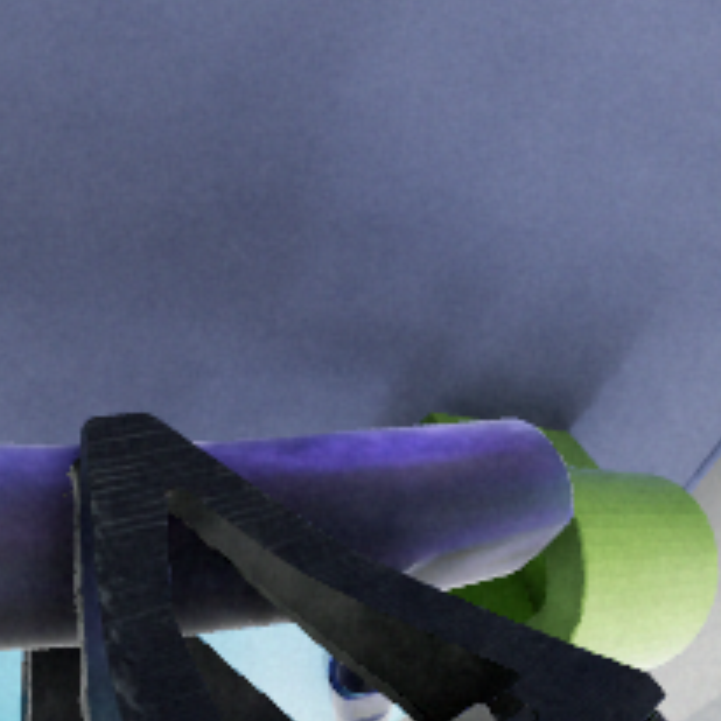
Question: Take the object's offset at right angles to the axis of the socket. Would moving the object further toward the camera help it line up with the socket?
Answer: No
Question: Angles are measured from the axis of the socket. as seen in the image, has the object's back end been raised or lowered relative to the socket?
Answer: it's been lowered.
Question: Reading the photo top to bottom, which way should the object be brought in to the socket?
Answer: Toward the bottom
